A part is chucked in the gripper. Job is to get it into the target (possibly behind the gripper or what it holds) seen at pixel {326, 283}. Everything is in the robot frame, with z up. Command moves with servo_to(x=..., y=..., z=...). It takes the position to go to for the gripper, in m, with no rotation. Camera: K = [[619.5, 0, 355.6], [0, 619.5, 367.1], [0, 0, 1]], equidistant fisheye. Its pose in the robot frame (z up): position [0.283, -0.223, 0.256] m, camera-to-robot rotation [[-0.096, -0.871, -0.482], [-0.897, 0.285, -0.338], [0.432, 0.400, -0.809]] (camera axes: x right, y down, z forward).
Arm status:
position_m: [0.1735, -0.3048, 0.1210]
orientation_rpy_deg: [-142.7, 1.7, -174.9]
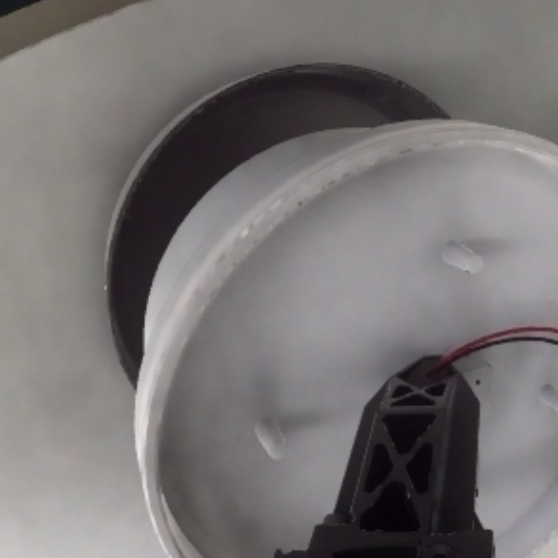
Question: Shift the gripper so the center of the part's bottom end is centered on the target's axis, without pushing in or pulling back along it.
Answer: servo_to(x=0.1849, y=-0.3074, z=0.1210)

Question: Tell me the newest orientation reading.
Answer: [-142.7, 1.7, -174.9]
